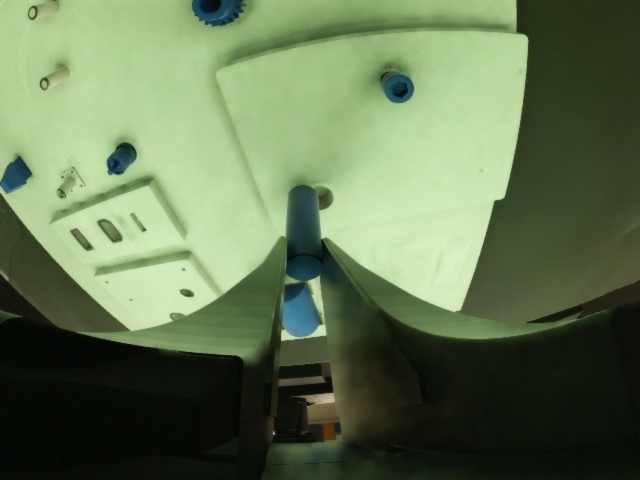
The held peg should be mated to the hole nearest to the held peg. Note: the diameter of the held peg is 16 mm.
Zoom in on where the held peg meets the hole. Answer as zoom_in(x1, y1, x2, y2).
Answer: zoom_in(250, 140, 390, 280)
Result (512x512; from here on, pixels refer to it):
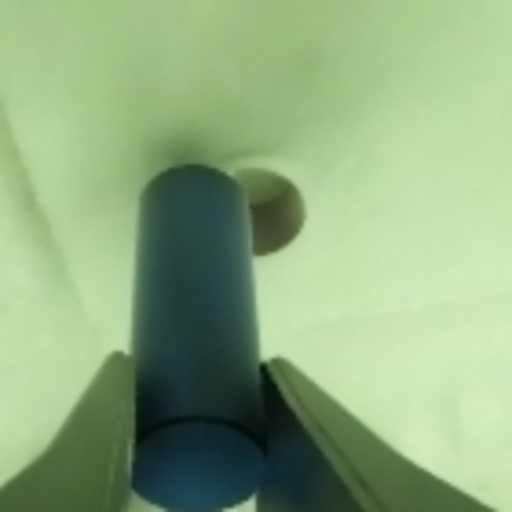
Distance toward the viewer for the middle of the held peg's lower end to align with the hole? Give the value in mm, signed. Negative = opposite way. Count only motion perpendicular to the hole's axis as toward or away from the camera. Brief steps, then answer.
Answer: Leading end at [193, 210], hole at [250, 214]
Gap along the axis ≈ 6.2 mm
Pushed straight in, it lands at [192, 185]
Its miss has a component of 32.5 px toward the viewer
Scale that way ≈ 5.38 px/mm
Offset = 32.5 / 5.38 = 6.0 mm
Answer: -6.0
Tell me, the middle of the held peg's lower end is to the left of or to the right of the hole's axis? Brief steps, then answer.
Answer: Leading end at [193, 210], hole at [250, 214]
Gap along the axis ≈ 6.2 mm
Pushed straight in, it lands at [192, 185]
Its miss has a component of 55.7 px to the left
Scale that way ≈ 6.71 px/mm
Offset = 55.7 / 6.71 = 8.3 mm
Answer: left
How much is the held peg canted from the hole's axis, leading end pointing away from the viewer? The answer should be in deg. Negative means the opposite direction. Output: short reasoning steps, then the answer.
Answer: Leading end at [193, 210]
50 mm back along its center line: [196, 470]
If it were straight, that would be at [198, 485]
The difference has a component of 14.9 px toward the viewer
At about 5.78 px/mm, that's 14.9 / 5.78 = 2.6 mm
Its back end leans asin(2.6 / 50) = 3° that way, so its leading end points away from the viewer
Answer: 3
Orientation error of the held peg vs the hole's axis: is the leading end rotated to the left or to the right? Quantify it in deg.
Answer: 0°
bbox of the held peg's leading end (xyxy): [137, 162, 248, 254]
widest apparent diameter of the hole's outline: 111 px
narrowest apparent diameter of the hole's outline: 87 px
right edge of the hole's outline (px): [306, 212]
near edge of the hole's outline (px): [248, 168]
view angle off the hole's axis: 37°
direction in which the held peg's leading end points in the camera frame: [-0.05, -0.67, 0.74]
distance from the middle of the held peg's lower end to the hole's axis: 10.3 mm
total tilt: 3°
